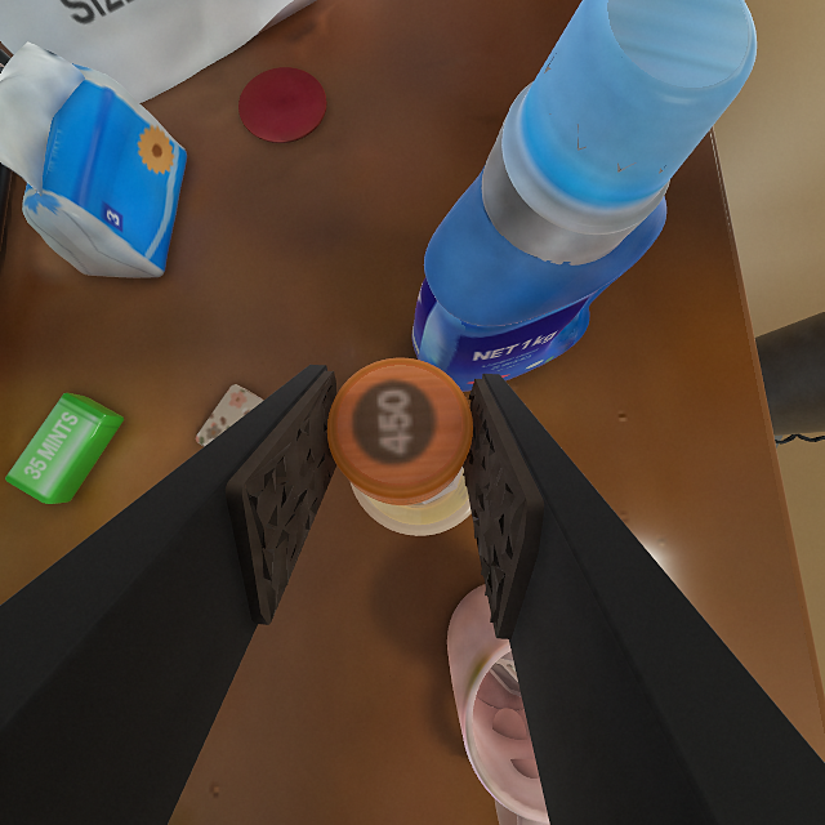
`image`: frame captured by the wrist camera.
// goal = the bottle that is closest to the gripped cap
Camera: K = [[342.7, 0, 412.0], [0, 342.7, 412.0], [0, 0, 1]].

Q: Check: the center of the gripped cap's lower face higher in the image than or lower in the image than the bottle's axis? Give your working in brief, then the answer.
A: Leading end at (402, 441), bottle at (422, 458)
Gap along the axis ≈ 14.4 mm
Pushed straight on, it lands at (403, 445)
Its miss has a component of 13.0 px toward the top of the picture
Scale that way ≈ 3.36 px/mm
Offset = 13.0 / 3.36 = 3.9 mm
Final answer: higher

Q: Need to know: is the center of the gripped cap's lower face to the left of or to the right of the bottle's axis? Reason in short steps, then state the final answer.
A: Leading end at (402, 441), bottle at (422, 458)
Gap along the axis ≈ 14.4 mm
Pushed straight on, it lands at (403, 445)
Its miss has a component of 18.3 px to the left
Scale that way ≈ 3.34 px/mm
Offset = 18.3 / 3.34 = 5.5 mm
Final answer: left

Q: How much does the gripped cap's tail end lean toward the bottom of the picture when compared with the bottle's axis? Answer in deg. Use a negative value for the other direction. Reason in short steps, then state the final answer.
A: Leading end at (402, 441)
10 mm back along its center line: (401, 432)
If it were straight, that would be at (400, 438)
The difference has a component of 6.9 px toward the top of the picture
At about 4.34 px/mm, that's 6.9 / 4.34 = 1.6 mm
Its tail end leans asin(1.6 / 10) = 9° that way, so its leading end points toward the bottom of the picture
Final answer: -9
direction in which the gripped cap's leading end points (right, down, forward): [0.00, 0.31, 0.95]
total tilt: 9°
